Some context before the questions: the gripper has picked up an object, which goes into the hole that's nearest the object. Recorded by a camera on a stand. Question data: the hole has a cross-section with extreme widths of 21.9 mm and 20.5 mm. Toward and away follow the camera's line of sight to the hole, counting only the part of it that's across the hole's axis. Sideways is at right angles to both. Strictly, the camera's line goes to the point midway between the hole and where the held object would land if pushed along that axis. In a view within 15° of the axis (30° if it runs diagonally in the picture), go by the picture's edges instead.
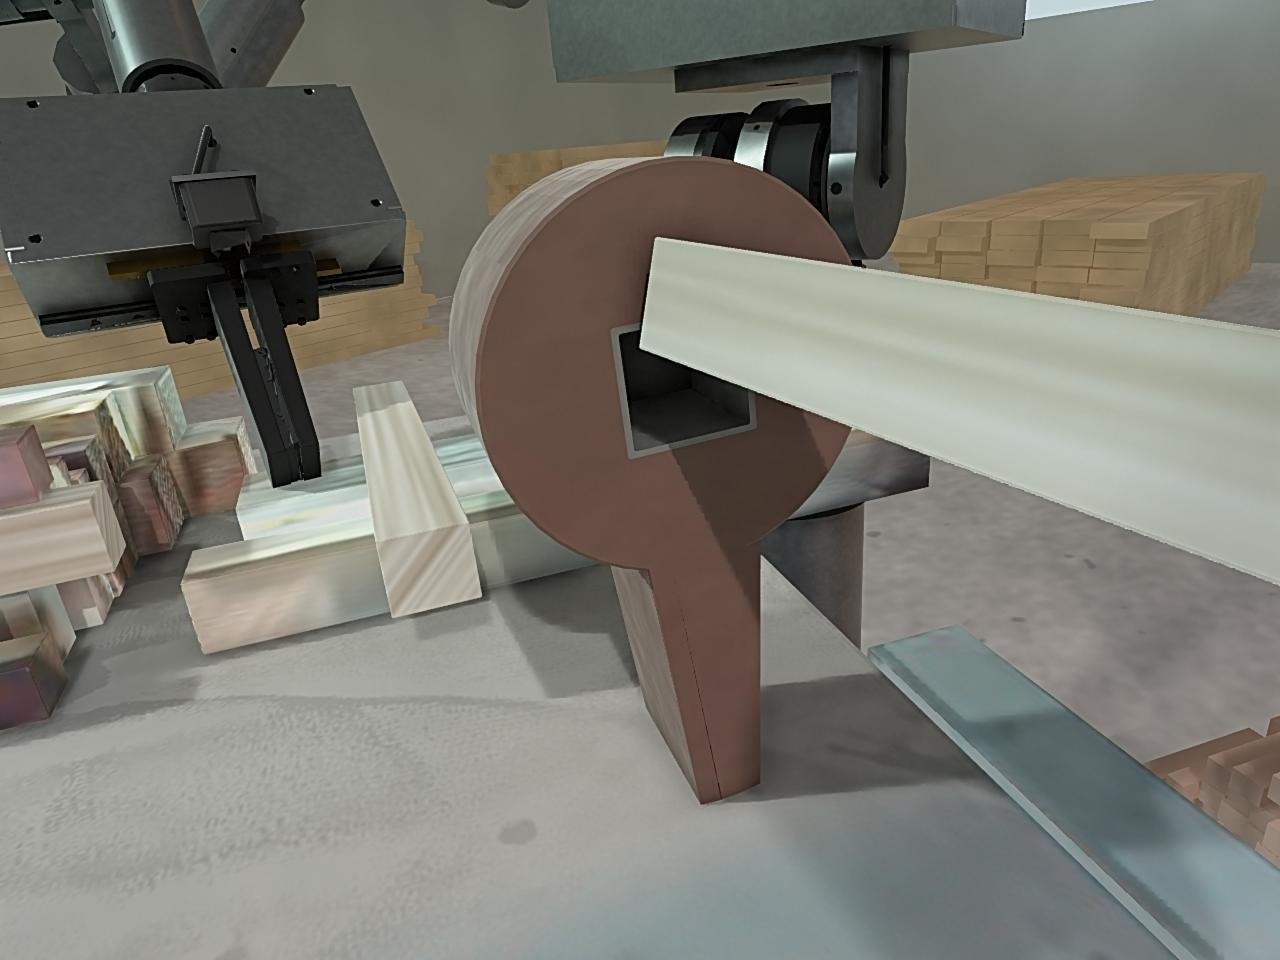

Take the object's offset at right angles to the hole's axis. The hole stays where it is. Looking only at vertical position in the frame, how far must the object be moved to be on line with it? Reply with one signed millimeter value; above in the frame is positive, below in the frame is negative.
-12.4 mm

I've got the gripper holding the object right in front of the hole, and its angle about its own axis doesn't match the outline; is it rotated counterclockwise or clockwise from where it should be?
It's rotated 16.7° clockwise from where it should be.

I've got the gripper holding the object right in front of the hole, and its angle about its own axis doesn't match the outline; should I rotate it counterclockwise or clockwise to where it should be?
Rotate it 16.7° counterclockwise.

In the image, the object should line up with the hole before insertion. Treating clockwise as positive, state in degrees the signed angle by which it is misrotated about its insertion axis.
+16.7°

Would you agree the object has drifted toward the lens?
Yes

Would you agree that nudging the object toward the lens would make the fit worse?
Yes

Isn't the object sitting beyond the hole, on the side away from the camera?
No

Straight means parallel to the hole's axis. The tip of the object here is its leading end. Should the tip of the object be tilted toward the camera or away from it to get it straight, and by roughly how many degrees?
Away from the camera, 10.7°

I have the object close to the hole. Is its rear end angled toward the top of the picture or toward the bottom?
Top
